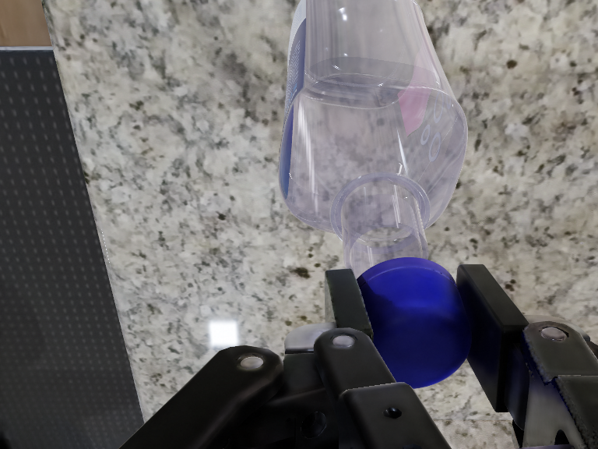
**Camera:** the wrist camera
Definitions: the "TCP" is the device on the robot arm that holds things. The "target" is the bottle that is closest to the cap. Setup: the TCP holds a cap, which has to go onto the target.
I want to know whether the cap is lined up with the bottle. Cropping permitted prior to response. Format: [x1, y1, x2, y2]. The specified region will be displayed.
[260, 150, 510, 400]
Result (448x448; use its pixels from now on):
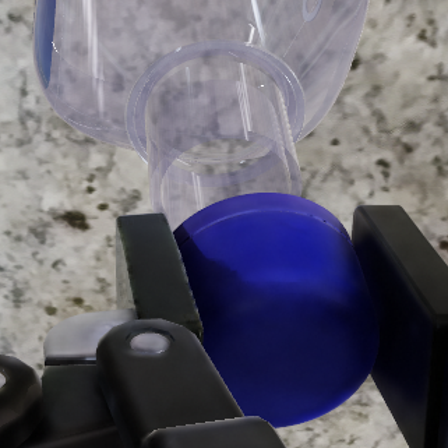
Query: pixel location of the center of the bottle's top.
(225, 190)
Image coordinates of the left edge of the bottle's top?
(149, 201)
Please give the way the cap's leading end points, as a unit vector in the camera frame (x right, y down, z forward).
[-0.05, -0.57, 0.82]
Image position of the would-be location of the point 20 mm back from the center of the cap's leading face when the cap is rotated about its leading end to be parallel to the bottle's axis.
(269, 371)
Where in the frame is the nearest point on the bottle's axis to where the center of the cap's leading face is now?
(237, 272)
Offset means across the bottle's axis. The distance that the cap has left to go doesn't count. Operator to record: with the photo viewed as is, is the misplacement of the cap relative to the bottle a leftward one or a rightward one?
Rightward
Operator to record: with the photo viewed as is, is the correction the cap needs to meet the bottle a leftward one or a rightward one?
Leftward
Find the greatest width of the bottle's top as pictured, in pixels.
155 px
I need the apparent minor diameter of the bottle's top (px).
117 px
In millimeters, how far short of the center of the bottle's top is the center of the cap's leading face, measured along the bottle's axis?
19.6 mm
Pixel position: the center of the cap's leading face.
(252, 270)
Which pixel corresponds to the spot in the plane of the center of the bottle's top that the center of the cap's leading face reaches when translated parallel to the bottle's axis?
(239, 188)
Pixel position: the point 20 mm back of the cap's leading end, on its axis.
(279, 368)
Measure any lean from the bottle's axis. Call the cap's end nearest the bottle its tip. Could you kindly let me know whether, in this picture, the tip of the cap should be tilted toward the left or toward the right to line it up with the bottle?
The tip should be tilted toward the right.
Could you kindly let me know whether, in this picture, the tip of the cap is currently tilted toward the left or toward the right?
The tip is tilted toward the left.
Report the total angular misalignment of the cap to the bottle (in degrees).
4°
